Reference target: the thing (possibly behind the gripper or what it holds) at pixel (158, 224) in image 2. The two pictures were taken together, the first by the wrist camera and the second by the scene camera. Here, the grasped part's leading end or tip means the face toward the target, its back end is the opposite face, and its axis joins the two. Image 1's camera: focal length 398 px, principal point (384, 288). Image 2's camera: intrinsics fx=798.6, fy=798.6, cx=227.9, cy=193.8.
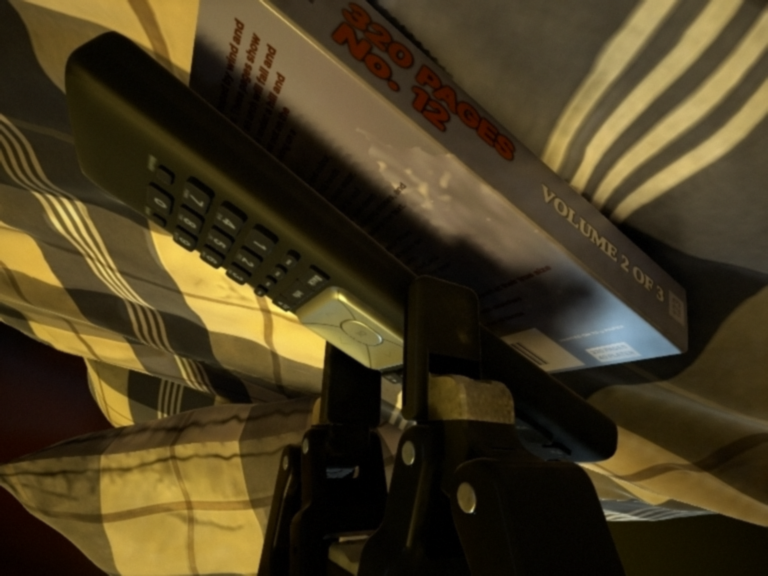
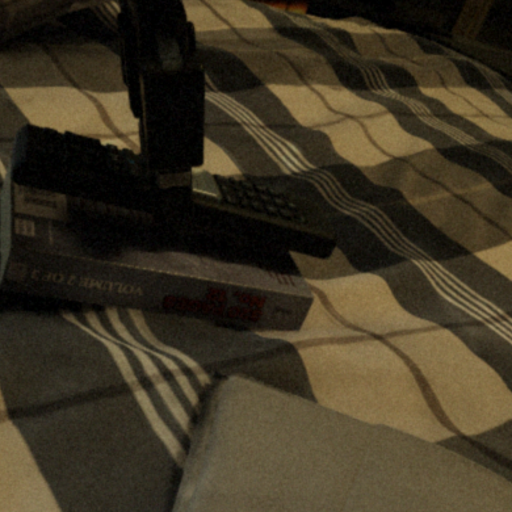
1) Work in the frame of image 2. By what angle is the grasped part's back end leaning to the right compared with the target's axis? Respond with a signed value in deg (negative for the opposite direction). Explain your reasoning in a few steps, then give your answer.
Leading end at (173, 209)
10 mm back along its center line: (179, 194)
If it were straight, that would be at (179, 194)
The difference has a component of 0.5 px to the right
At about 1.76 px/mm, that's 0.5 / 1.76 = 0.3 mm
Its back end leans asin(0.3 / 10) = 2° that way, so its leading end points to the left
Answer: 2
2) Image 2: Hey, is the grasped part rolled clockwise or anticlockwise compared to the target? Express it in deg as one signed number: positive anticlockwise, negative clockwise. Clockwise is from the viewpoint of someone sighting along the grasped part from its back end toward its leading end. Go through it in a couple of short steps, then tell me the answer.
Across its leading end, its midline runs from (13, 169) to (313, 244)
Matched to the target, that would run from (13, 172) to (312, 241)
So it's rolled about 2° clockwise
Answer: -2
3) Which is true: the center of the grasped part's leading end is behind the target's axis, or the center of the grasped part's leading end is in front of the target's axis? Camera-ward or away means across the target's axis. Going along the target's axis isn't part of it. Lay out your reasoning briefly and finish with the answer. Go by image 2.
Image 2: leading end at (173, 209), target at (158, 224)
Image 1: leading end at (384, 284), target at (398, 264)
Let g be the gap along the axis, d the offset away from image 2's camera, and s the offset to the right in image 2
s ≈ 5.7 mm
In image 2 it looks 11.0 mm out along the axis: 0.9 g + 0.44 d = 11.0
In image 1 it looks -1.5 mm across the axis (right is positive): -0.62 d - 0.78 s = -1.5
Solving: g = 14.5 mm, d = -4.8 mm
Answer: In front
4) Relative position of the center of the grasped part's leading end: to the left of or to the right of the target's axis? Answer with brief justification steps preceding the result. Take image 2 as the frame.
Leading end at (173, 209), target at (158, 224)
Gap along the axis ≈ 14.7 mm
Pushed straight on, it lands at (166, 231)
Its miss has a component of 9.8 px to the right
Scale that way ≈ 1.72 px/mm
Offset = 9.8 / 1.72 = 5.7 mm
Answer: Right
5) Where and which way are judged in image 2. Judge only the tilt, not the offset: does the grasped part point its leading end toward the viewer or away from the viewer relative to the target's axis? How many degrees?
0°
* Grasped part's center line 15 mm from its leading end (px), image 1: (367, 320)
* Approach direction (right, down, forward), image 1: [0.35, -0.79, 0.50]
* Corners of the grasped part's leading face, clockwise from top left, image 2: (14, 154), (304, 228), (324, 261), (12, 186)
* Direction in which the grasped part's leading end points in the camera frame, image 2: [-0.36, 0.85, 0.37]
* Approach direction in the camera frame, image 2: [-0.33, 0.86, 0.38]
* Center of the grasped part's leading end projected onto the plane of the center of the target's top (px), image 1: (399, 252)
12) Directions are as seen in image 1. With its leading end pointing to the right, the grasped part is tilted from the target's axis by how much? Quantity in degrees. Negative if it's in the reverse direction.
2
